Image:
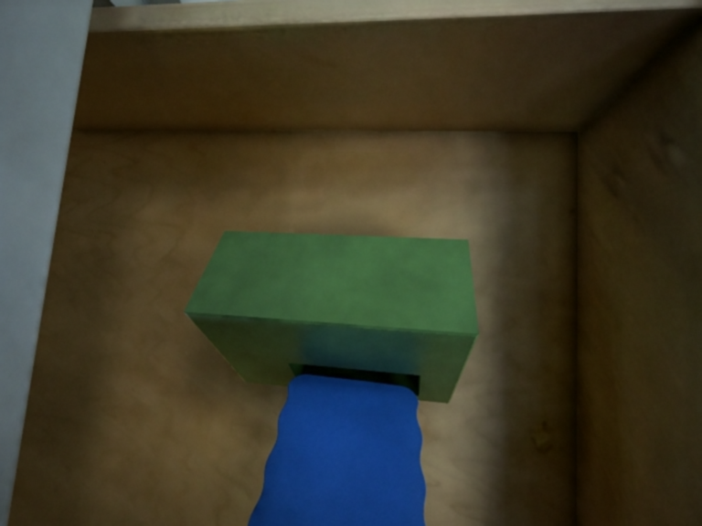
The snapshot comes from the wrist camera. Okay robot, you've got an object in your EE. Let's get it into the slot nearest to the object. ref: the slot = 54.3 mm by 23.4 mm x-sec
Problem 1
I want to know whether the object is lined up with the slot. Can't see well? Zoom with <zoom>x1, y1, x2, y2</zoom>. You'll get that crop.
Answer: <zoom>200, 266, 460, 526</zoom>
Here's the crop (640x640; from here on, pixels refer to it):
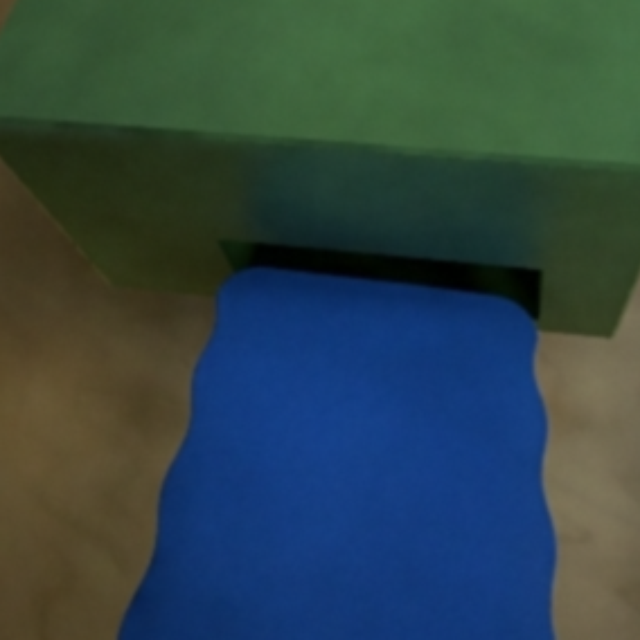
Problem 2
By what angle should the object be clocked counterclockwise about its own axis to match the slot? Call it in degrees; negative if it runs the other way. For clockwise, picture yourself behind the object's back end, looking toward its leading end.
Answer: 7
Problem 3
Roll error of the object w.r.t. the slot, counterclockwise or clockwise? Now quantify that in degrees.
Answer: 7 degrees clockwise
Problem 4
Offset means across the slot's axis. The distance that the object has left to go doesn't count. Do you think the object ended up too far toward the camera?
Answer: No
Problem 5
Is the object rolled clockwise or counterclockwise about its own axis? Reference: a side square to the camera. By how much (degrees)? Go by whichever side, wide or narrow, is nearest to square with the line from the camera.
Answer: 1 degree clockwise
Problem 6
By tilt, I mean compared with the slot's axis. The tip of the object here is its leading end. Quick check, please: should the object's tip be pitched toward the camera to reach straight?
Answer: Yes
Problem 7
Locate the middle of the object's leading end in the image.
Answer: (377, 318)
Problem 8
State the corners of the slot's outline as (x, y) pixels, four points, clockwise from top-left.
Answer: (215, 238), (548, 270), (538, 320), (243, 290)
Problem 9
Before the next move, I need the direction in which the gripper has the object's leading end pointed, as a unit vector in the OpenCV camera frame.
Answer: [0.10, -0.55, 0.83]
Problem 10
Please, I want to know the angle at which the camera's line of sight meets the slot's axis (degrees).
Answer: 70
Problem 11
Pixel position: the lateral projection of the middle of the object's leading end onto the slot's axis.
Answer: (379, 307)
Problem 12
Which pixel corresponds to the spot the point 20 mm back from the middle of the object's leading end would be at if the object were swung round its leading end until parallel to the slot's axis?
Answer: (362, 445)
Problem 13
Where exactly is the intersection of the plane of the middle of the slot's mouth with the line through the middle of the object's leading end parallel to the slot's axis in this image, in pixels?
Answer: (381, 292)
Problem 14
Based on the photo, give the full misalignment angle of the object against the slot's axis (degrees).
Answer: 18
